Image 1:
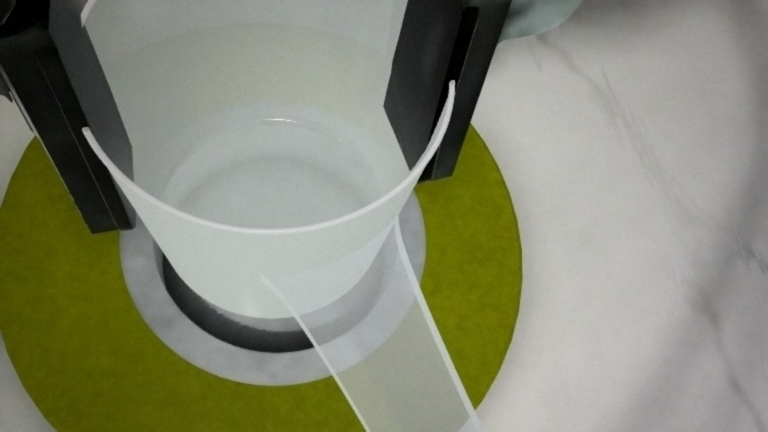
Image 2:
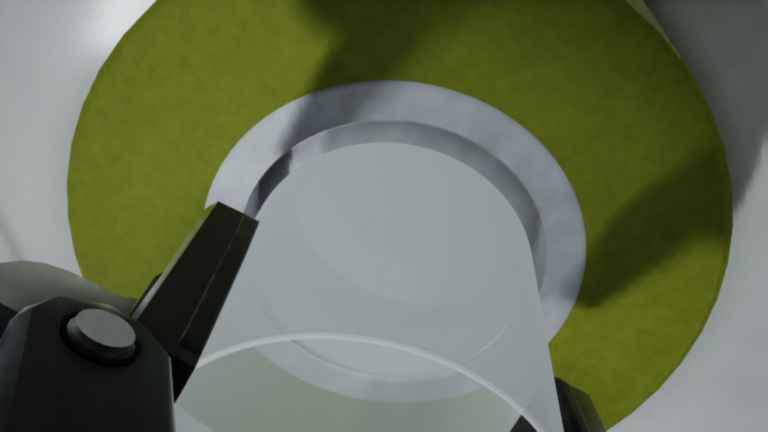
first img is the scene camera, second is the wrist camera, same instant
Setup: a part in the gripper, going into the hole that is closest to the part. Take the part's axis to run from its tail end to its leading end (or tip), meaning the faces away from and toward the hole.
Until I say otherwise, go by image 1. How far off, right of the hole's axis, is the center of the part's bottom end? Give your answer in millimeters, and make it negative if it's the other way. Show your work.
Leading end at (274, 211), hole at (280, 231)
Gap along the axis ≈ 5.9 mm
Pushed straight in, it lands at (273, 222)
Its miss has a component of 7.6 px left
Scale that way ≈ 4.99 px/mm
Offset = 7.6 / 4.99 = 1.5 mm
=> -1.5
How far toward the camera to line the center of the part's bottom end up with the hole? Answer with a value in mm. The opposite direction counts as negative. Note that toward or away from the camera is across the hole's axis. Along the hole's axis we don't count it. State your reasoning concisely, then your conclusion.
Image 1: leading end at (274, 211), hole at (280, 231)
Image 2: leading end at (389, 269), hole at (391, 260)
Let g be the gap along the axis, d the offset away from image 1's camera, and s the offset to the right in image 1
s ≈ -1.5 mm
In image 1 it looks 3.6 mm out along the axis: 0.36 g + 0.93 d + 0.02 s = 3.6
In image 2 it looks 1.4 mm out along the axis: 0.56 g - 0.63 d + 0.54 s = 1.4
Solving: g = 5.8 mm, d = 1.7 mm
=> 1.7
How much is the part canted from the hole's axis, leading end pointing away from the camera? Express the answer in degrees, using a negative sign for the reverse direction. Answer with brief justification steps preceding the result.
If it were straight, the part would be seen about 23° from end-on
It's seen about 23° from end-on
Its tail end leans 23 - 23 = 0°
=> 0
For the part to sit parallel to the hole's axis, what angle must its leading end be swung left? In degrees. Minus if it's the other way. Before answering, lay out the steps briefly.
Leading end at (274, 211)
30 mm back along its center line: (273, 133)
If it were straight, that would be at (282, 136)
The difference has a component of 10.0 px left
At about 6.71 px/mm, that's 10.0 / 6.71 = 1.5 mm
Its tail end leans asin(1.5 / 30) = 3° that way, so its leading end points right
=> 3
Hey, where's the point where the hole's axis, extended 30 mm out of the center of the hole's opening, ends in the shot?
(289, 164)
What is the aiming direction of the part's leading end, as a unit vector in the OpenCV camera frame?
[-0.15, 0.39, 0.91]
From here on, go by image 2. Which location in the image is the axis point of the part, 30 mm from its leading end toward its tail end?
(366, 400)
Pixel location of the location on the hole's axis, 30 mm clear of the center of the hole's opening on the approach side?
(376, 389)
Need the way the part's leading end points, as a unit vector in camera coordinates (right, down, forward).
[0.10, -0.47, 0.87]
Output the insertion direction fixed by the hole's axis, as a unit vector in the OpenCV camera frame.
[0.07, -0.51, 0.86]
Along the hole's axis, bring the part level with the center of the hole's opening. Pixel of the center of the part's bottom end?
(392, 248)
